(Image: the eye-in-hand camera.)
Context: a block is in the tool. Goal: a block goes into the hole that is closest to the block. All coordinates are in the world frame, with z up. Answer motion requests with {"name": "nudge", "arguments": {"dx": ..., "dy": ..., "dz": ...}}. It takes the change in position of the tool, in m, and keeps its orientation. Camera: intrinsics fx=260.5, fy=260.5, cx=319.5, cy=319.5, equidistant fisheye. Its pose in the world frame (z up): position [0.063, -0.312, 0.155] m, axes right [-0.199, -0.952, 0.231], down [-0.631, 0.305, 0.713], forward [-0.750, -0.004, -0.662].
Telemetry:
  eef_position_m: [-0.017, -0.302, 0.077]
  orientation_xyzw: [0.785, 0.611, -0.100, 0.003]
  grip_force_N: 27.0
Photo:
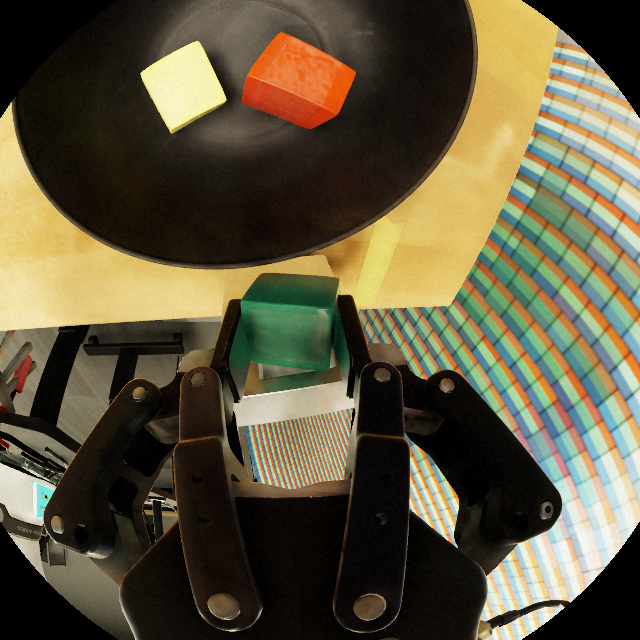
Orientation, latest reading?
[0.785, 0.611, -0.100, 0.003]
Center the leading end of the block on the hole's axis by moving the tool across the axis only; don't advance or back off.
{"name": "nudge", "arguments": {"dx": 0.000, "dy": 0.000, "dz": -0.003}}
